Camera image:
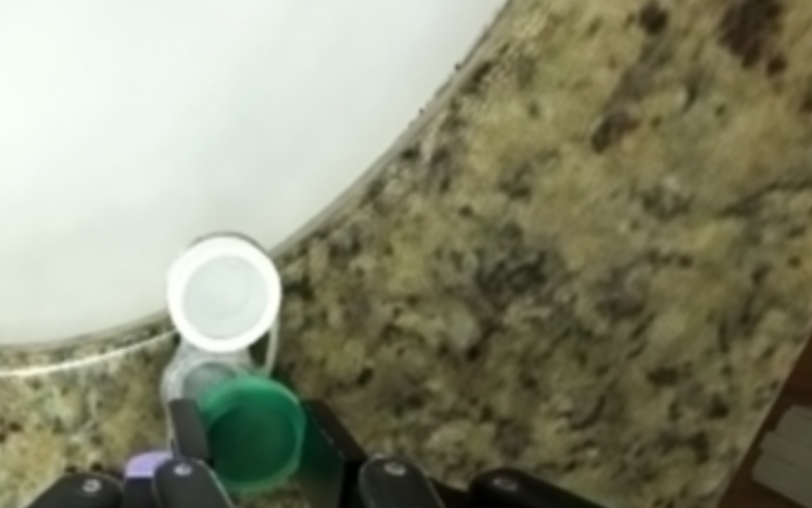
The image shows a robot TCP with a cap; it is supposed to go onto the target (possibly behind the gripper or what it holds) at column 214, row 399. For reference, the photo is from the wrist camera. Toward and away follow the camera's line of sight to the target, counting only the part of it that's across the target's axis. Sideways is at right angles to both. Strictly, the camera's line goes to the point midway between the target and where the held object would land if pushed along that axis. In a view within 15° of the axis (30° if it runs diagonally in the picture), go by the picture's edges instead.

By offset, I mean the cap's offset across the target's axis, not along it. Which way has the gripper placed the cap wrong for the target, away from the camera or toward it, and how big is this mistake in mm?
Away from the camera, 2.5 mm.
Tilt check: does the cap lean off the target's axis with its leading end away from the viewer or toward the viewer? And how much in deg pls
toward, 5°
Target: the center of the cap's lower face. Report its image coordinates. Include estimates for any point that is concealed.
(244,426)
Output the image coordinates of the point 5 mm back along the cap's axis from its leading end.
(247,436)
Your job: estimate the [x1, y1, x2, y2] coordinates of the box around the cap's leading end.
[187, 375, 302, 474]
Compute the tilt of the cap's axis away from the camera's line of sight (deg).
31°
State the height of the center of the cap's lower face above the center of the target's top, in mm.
19.4 mm
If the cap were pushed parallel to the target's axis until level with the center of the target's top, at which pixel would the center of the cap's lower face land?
(232,400)
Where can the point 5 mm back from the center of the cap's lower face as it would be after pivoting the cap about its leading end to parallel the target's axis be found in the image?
(247,434)
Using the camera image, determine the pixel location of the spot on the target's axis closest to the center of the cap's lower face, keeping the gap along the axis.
(223,425)
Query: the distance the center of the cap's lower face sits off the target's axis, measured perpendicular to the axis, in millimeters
5.5 mm
